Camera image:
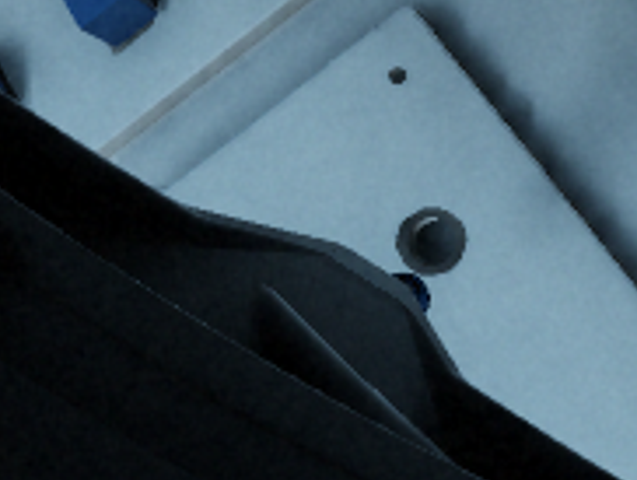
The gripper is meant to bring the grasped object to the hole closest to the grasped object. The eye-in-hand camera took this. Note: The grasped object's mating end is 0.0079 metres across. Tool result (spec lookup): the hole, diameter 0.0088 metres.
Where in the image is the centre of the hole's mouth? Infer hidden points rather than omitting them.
(431, 241)
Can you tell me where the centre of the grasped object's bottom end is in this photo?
(405, 298)
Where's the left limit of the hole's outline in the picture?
(407, 242)
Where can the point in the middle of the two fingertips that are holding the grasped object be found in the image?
(329, 309)
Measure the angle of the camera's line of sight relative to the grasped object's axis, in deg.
25
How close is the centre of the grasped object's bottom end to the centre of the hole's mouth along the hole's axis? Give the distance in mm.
Hard to tell from nearly end-on: probably 23 to 42 mm. A look from the side would settle it.
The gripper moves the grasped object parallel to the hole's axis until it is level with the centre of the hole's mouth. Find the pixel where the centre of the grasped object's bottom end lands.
(434, 290)
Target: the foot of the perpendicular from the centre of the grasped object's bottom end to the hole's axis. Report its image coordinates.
(402, 238)
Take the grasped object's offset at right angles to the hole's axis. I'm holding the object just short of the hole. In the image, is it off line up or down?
down
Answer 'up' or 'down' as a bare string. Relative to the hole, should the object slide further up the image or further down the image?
up
